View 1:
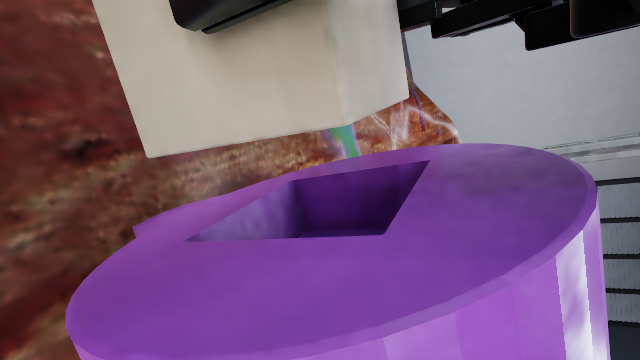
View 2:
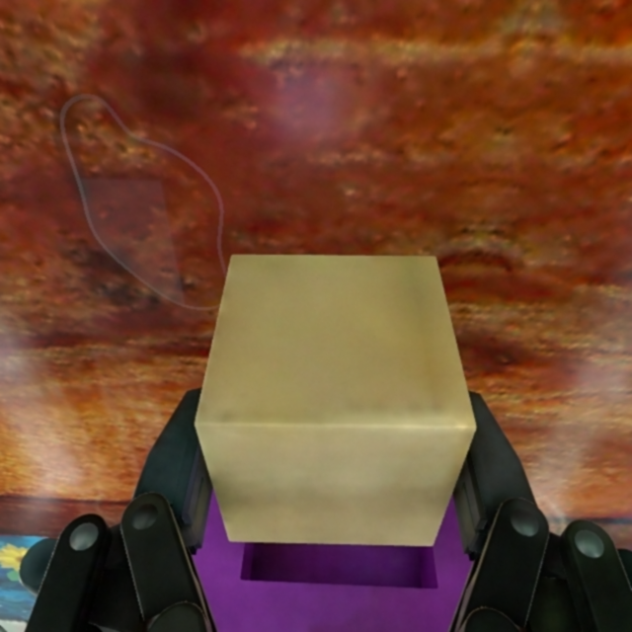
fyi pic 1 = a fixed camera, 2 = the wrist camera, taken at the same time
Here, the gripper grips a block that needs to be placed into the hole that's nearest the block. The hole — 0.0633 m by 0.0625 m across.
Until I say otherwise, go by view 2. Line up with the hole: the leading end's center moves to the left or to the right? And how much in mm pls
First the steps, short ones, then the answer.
Leading end at [330, 454], hole at [338, 494]
Gap along the axis ≈ 24.7 mm
Pushed straight in, it lands at [327, 494]
Its miss has a component of 10.7 px to the left
Scale that way ≈ 2.76 px/mm
Offset = 10.7 / 2.76 = 3.9 mm
=> 3.9 mm right
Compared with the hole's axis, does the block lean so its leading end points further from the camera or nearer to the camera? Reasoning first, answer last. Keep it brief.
If it were straight, the block would be seen about 34° from end-on
It's seen about 31° from end-on
Its tail end leans 34 - 31 = 3° nearer to the camera, so its leading end points further from the camera
=> further
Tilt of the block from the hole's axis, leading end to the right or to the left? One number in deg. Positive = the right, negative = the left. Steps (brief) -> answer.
Leading end at [330, 454]
50 mm back along its center line: [333, 354]
If it were straight, that would be at [336, 346]
The difference has a component of 2.5 px to the left
At about 3.75 px/mm, that's 2.5 / 3.75 = 0.7 mm
Its tail end leans asin(0.7 / 50) = 1° that way, so its leading end points to the right
=> 1
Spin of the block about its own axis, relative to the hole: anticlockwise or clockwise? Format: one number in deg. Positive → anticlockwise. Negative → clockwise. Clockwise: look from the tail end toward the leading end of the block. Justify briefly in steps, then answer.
Across its leading end, its midline runs from [240, 453] to [420, 456]
Matched to the hole, that would run from [240, 452] to [420, 457]
So it's rolled about 1° anticlockwise
=> 1
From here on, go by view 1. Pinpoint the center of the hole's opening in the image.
[319, 196]
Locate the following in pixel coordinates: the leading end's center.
[294, 125]
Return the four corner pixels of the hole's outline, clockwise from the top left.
[181, 242], [292, 180], [430, 159], [383, 235]
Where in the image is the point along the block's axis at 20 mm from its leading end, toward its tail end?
[278, 57]
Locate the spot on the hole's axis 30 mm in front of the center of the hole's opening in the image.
[295, 106]
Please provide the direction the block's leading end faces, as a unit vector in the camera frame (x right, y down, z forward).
[0.21, 0.95, 0.24]
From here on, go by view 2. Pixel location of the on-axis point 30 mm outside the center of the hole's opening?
[342, 445]
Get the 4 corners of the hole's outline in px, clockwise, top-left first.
[261, 421], [416, 427], [438, 589], [239, 580]
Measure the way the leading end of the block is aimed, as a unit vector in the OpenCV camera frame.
[0.00, 0.72, 0.70]
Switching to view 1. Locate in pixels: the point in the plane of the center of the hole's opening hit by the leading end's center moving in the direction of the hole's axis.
[314, 200]
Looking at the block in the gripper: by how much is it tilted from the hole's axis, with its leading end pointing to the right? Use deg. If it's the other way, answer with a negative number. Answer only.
-2
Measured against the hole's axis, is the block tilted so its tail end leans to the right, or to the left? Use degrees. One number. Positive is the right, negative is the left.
2
